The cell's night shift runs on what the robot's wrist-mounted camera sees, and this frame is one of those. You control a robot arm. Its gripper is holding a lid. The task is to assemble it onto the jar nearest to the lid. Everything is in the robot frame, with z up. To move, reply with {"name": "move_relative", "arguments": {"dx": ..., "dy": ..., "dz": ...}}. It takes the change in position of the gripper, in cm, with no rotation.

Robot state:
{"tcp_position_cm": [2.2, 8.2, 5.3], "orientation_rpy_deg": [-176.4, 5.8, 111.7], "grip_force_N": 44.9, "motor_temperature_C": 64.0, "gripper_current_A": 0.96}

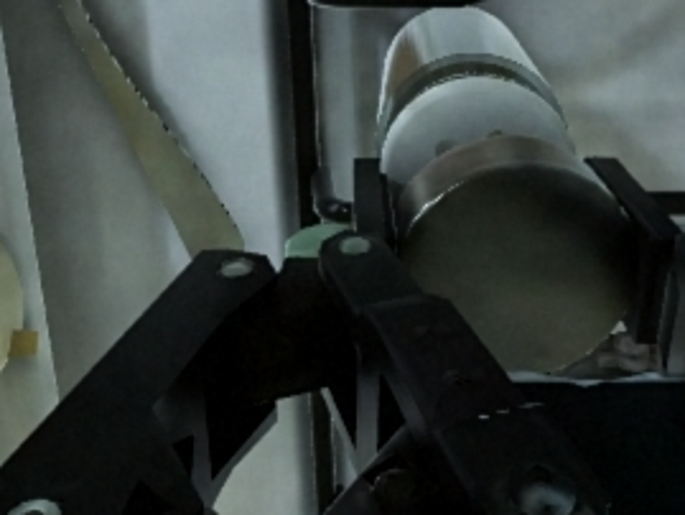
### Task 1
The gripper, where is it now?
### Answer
[2.2, 8.2, 5.3]
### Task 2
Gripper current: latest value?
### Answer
0.96 A
